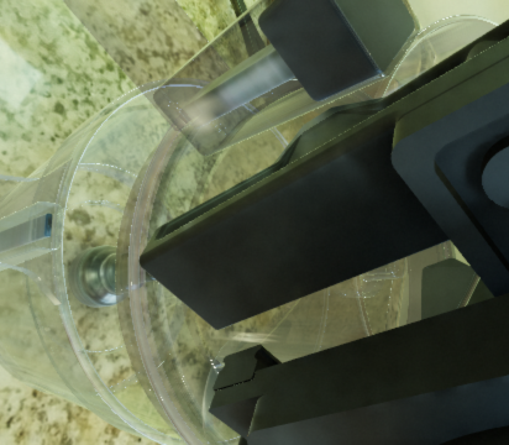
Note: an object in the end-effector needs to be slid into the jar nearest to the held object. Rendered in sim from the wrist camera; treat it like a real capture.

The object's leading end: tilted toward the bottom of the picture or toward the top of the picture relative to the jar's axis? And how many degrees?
Up, 1°
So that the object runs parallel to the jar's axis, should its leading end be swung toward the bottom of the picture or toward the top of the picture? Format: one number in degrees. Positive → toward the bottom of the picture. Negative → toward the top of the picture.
1
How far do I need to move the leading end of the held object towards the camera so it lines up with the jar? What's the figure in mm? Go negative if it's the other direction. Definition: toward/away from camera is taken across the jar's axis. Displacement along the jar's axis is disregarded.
-0.9
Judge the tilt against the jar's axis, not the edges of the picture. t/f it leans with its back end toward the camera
true
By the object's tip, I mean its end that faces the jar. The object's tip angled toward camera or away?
away
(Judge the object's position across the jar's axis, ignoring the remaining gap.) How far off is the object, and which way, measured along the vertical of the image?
14.6 mm toward the bottom
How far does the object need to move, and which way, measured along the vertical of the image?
14.6 mm toward the top
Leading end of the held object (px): (295, 273)
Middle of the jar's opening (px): (228, 255)
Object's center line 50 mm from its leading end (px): (369, 266)
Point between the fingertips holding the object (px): (383, 195)
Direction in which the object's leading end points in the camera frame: [-0.64, 0.13, 0.76]
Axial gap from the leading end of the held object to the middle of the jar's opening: 46.6 mm
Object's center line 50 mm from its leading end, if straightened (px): (382, 263)
